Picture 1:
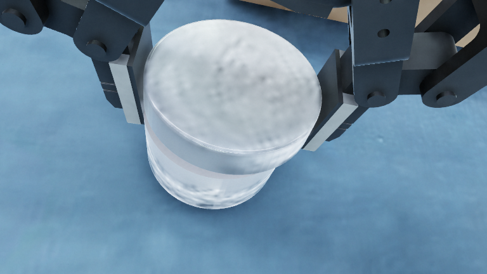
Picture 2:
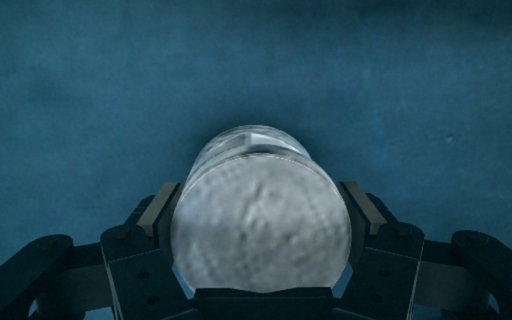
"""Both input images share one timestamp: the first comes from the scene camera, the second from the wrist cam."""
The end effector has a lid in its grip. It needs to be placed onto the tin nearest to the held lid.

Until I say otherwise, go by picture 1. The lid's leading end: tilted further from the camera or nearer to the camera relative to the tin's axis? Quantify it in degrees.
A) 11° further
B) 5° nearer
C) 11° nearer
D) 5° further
B
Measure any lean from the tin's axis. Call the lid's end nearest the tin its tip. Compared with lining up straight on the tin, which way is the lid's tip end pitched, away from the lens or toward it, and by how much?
Toward the lens, 5°
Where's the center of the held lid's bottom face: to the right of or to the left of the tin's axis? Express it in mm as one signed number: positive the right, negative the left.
2
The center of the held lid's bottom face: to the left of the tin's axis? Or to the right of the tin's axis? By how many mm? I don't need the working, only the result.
2 mm right
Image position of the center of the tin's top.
(222, 107)
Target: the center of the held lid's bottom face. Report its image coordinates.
(231, 100)
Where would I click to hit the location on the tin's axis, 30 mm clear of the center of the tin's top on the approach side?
(236, 52)
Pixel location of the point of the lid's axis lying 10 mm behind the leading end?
(235, 81)
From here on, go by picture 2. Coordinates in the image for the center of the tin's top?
(254, 219)
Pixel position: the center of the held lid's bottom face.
(260, 227)
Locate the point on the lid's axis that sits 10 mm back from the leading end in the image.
(260, 238)
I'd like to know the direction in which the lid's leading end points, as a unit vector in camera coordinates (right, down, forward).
[0.00, -0.22, 0.98]
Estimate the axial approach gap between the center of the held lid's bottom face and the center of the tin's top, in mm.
6
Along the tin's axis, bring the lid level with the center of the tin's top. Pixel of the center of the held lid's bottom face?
(260, 220)
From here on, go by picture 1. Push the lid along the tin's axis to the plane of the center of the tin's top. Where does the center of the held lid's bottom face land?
(228, 108)
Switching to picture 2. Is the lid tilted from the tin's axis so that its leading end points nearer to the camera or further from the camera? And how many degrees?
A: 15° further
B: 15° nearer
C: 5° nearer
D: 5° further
D
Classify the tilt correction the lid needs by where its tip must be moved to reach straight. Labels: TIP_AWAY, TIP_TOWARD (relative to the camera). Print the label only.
TIP_TOWARD
